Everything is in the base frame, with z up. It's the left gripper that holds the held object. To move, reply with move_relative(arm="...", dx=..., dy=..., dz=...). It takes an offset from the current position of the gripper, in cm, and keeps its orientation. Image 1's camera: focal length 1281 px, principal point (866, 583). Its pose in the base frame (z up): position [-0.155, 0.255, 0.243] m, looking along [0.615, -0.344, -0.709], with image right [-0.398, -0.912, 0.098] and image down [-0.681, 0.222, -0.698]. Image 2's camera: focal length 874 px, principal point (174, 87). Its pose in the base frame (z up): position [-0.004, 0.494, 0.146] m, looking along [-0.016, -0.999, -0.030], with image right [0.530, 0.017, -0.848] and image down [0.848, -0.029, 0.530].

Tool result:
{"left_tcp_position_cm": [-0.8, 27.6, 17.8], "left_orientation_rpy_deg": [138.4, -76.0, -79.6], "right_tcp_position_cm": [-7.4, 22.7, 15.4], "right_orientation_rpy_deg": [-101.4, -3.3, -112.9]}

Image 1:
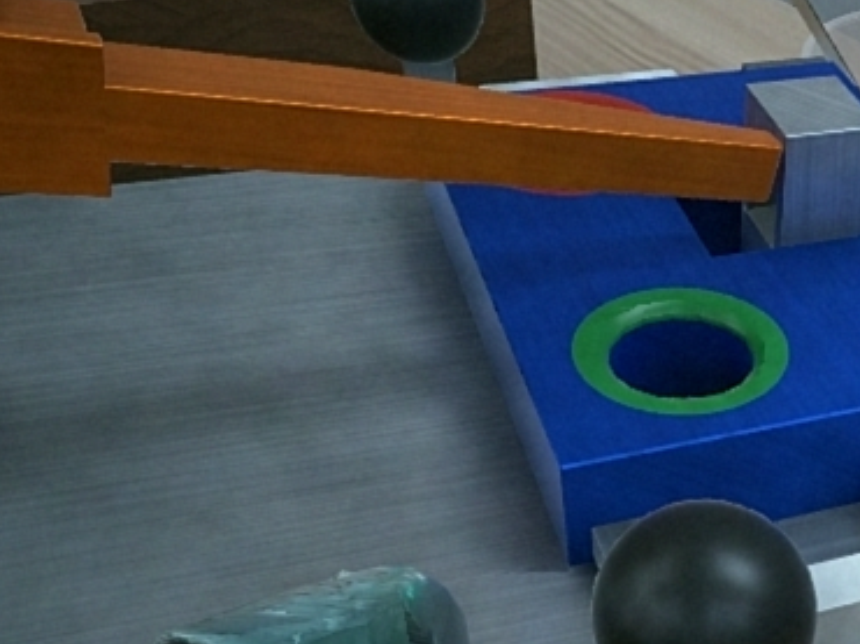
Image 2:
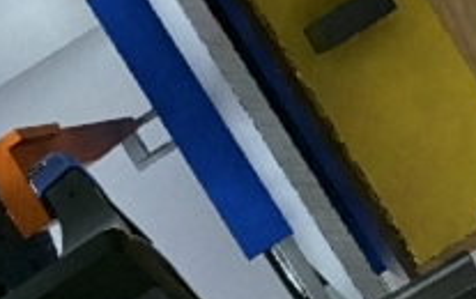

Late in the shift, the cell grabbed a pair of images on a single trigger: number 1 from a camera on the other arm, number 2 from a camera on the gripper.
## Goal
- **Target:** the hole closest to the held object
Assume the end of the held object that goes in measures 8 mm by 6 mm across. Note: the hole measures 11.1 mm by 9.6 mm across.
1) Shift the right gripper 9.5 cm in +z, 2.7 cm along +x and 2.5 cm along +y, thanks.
move_relative(arm="right", dx=2.7, dy=2.5, dz=9.5)
